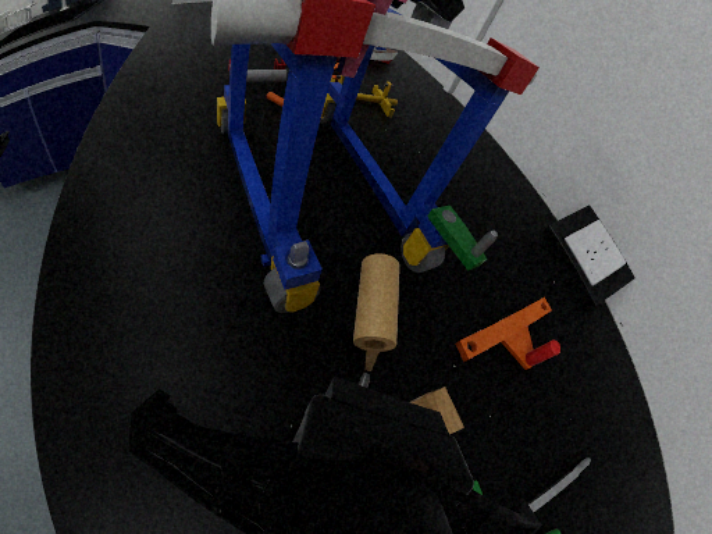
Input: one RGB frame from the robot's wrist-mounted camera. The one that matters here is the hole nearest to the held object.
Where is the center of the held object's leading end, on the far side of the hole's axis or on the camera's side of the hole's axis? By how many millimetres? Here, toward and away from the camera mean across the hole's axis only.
Unclear from this view: probably between 4 mm to the far side and 15 mm to the far side. A closer look or another angle would help.
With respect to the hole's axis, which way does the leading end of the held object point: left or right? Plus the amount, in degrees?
right, 12°
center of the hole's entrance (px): (374,344)
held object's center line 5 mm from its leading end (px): (364,381)
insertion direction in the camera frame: [0.10, -0.82, 0.57]
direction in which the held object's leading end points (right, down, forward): [0.30, -0.76, 0.57]
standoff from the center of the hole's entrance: 18 mm
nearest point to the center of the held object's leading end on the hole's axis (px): (372,371)
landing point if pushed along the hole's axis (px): (369,347)
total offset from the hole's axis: 7 mm
